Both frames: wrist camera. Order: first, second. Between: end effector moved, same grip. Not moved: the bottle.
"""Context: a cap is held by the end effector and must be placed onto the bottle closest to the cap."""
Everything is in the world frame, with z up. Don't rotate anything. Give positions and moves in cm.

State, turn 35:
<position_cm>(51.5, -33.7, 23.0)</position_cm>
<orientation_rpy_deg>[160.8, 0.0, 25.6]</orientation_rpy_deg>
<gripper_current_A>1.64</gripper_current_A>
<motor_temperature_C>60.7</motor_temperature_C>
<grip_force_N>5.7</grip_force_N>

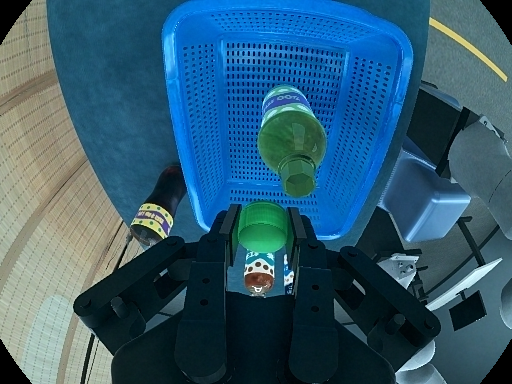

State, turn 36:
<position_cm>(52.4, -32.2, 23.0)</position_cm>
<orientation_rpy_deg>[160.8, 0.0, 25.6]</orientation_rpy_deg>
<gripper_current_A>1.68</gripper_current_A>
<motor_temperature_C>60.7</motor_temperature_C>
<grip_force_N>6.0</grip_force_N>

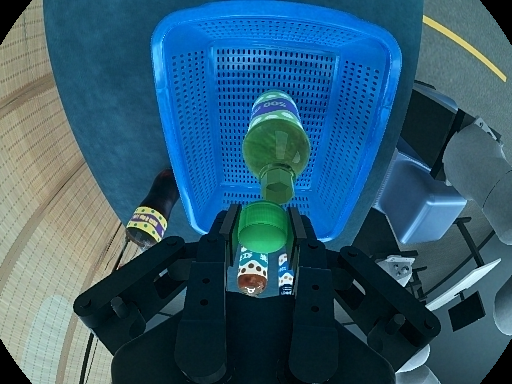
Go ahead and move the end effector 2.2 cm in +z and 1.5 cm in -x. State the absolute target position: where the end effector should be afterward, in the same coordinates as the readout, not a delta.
(50.9, -32.2, 25.2)

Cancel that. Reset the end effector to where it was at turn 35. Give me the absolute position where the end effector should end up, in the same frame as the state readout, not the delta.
(51.5, -33.7, 23.0)

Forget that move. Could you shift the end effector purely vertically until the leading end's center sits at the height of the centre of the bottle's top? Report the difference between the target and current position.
(0.0, 0.0, -2.4)
